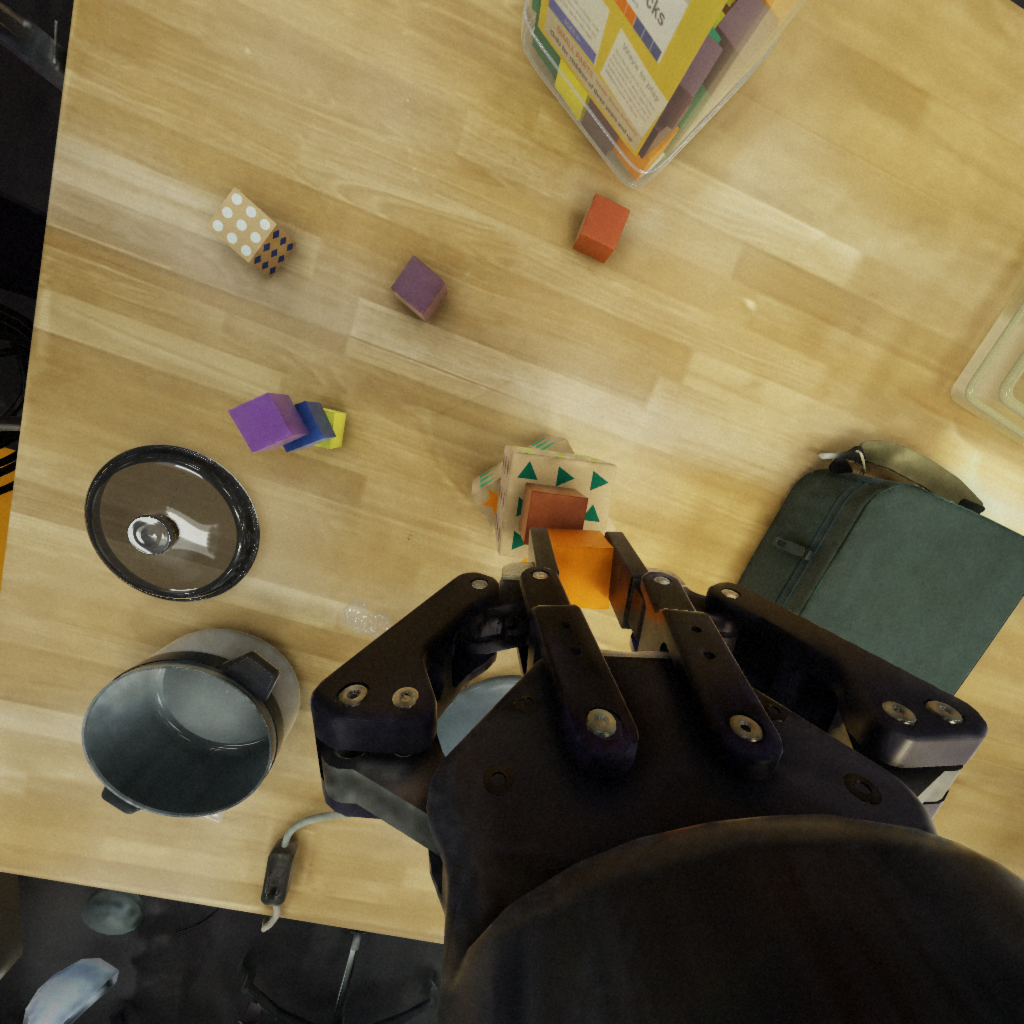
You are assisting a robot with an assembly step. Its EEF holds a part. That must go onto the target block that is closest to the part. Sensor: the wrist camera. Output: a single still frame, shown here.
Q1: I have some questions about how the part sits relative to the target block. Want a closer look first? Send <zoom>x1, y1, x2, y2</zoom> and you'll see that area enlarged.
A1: <zoom>440, 450, 640, 650</zoom>
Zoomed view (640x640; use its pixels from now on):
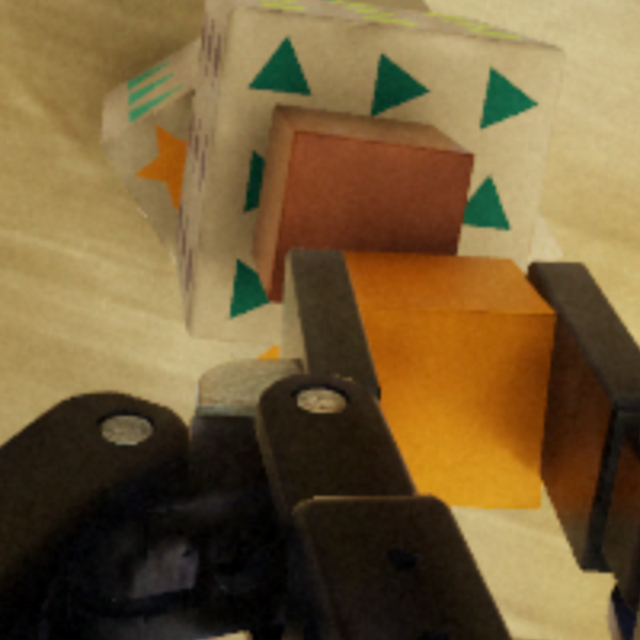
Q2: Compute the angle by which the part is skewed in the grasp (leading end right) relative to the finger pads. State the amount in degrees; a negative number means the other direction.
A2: 0
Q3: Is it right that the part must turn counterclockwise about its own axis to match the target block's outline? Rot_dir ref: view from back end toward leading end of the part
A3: no
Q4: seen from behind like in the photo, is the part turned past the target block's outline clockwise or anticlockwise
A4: anticlockwise
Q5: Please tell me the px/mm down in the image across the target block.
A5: 7.0
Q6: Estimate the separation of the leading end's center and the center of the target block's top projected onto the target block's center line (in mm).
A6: 3.4
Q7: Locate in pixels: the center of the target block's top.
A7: (371, 229)
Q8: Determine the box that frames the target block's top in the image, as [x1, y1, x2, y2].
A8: [266, 129, 477, 324]
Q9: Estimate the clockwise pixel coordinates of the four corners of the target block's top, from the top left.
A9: (294, 129), (477, 154), (445, 324), (266, 303)
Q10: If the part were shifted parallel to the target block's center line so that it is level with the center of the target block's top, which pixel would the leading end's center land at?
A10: (408, 333)
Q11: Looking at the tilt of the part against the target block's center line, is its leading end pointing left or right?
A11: right
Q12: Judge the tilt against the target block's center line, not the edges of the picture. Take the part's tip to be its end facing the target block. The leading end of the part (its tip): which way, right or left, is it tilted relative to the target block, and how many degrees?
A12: Right, 3°
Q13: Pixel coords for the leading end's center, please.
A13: (413, 341)
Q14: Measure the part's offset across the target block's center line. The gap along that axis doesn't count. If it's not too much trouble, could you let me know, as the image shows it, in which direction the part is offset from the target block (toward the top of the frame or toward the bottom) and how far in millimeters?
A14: Toward the bottom of the frame, 15.3 mm
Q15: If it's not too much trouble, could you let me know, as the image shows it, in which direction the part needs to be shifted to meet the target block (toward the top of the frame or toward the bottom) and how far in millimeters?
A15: Toward the top of the frame, 15.3 mm
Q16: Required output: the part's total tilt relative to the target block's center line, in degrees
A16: 3
